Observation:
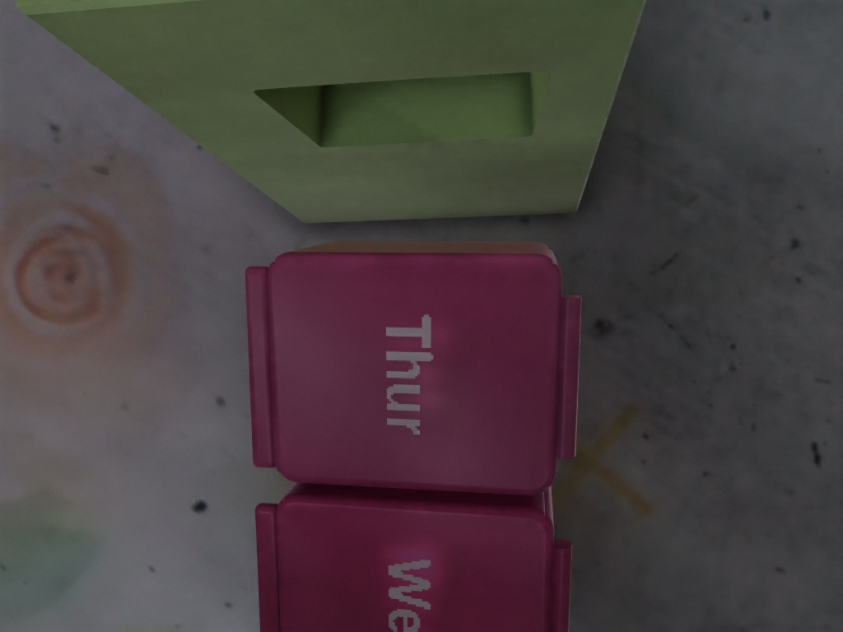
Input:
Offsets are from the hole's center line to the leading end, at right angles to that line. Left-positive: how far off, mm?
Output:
-2 mm
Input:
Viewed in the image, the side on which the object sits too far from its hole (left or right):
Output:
Right
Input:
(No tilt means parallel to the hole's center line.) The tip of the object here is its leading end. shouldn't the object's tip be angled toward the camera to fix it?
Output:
no
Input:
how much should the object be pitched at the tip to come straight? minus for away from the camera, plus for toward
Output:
-15°
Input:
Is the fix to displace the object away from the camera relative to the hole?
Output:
Yes
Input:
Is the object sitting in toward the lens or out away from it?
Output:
in
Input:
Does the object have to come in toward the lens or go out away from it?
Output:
out
